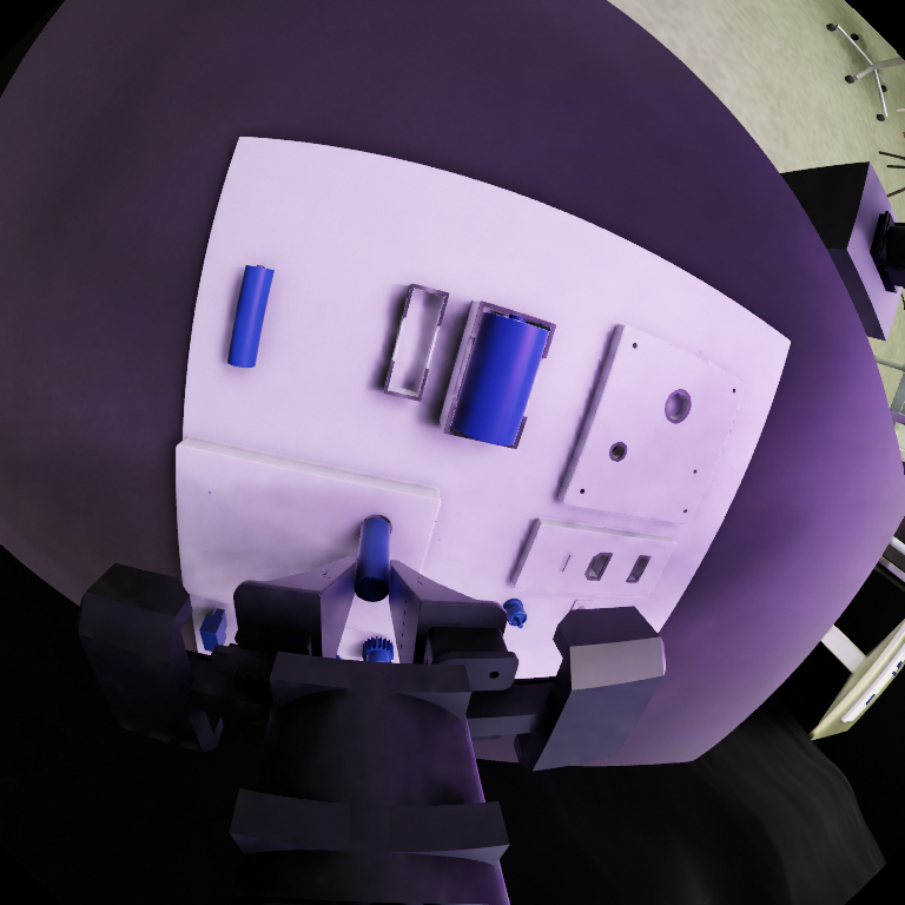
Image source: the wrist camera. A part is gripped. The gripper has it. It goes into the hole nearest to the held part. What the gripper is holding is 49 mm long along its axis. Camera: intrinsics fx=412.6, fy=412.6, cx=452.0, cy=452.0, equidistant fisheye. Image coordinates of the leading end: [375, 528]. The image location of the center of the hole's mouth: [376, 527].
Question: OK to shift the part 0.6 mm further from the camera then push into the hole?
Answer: No. Swing the part's tail end 4° nearer to the camera, pivoting on its leading end. Then make that move, and slide it straight in.
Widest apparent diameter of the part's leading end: 29 px
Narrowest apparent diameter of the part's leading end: 24 px
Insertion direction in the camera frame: [-0.14, -0.36, 0.92]
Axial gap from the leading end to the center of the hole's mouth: 1.7 mm
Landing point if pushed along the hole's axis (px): [375, 527]
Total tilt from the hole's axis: 4°
